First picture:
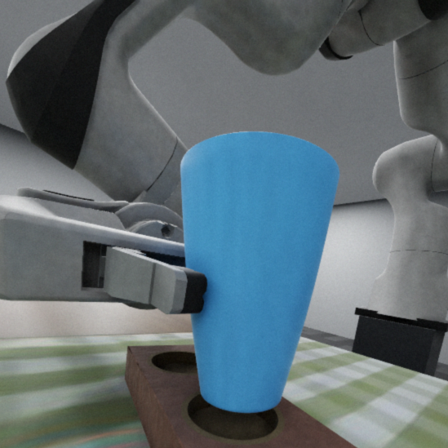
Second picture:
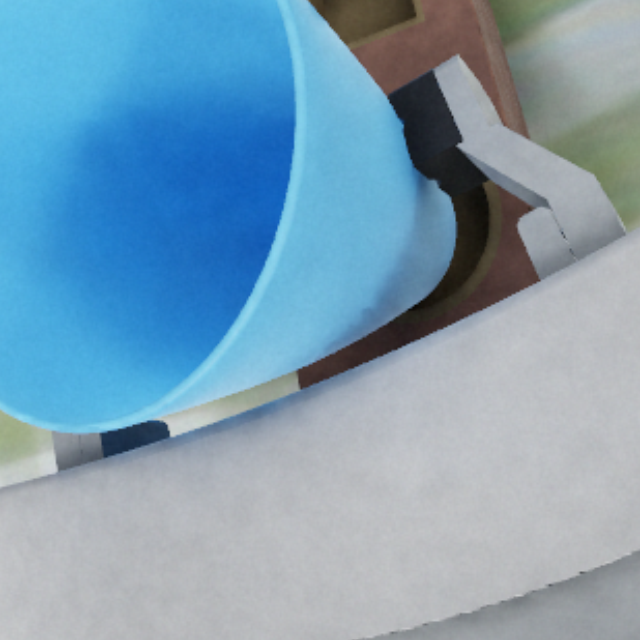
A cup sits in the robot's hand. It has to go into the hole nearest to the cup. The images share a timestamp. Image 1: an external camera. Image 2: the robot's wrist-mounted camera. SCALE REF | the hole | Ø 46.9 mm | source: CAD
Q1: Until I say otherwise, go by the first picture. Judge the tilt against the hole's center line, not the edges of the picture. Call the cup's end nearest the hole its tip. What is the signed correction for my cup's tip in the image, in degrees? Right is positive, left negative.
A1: -4°
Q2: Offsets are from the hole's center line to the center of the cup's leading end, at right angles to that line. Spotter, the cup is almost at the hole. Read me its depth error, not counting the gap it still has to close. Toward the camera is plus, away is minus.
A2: -5 mm
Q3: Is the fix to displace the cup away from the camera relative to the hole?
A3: No
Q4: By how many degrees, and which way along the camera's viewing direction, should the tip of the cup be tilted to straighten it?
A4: 2° away from the camera
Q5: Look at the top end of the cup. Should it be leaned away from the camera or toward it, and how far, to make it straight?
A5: Toward the camera, 2 degrees
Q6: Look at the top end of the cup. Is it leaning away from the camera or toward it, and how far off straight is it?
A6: Away from the camera, 2 degrees
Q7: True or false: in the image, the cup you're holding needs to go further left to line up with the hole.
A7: True
